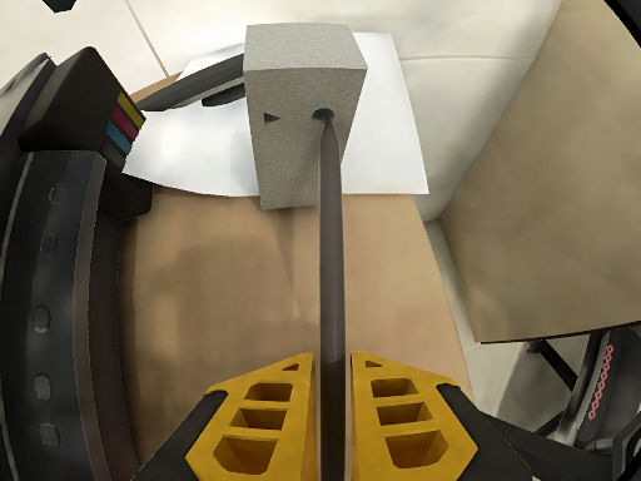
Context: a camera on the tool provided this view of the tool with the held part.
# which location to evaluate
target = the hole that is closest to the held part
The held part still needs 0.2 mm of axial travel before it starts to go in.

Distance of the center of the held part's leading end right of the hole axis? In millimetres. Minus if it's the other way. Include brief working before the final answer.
Leading end at [328, 116], hole at [322, 116]
Gap along the axis ≈ 0.2 mm
Pushed straight in, it lands at [328, 116]
Its miss has a component of 5.4 px right
Scale that way ≈ 2.37 px/mm
Offset = 5.4 / 2.37 = 2.3 mm
Answer: 2.3
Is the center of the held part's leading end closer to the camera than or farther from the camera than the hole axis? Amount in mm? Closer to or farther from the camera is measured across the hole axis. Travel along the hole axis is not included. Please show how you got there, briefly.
Leading end at [328, 116], hole at [322, 116]
Gap along the axis ≈ 0.2 mm
Pushed straight in, it lands at [328, 116]
Its miss has a component of 1.2 px farther from the camera
Scale that way ≈ 1.61 px/mm
Offset = 1.2 / 1.61 = 0.7 mm
Answer: 0.7 mm farther
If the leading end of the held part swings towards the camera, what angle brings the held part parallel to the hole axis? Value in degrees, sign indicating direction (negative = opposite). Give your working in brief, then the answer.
If it were straight, the held part would be seen about 46° from end-on
It's seen about 49° from end-on
Its back end leans 49 - 46 = 3° farther from the camera, so its leading end points closer to the camera
Answer: -3
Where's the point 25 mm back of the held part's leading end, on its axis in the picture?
[329, 166]
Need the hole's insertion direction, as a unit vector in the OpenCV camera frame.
[-0.14, -0.93, 0.35]
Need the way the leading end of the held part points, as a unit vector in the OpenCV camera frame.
[-0.01, -0.96, 0.29]
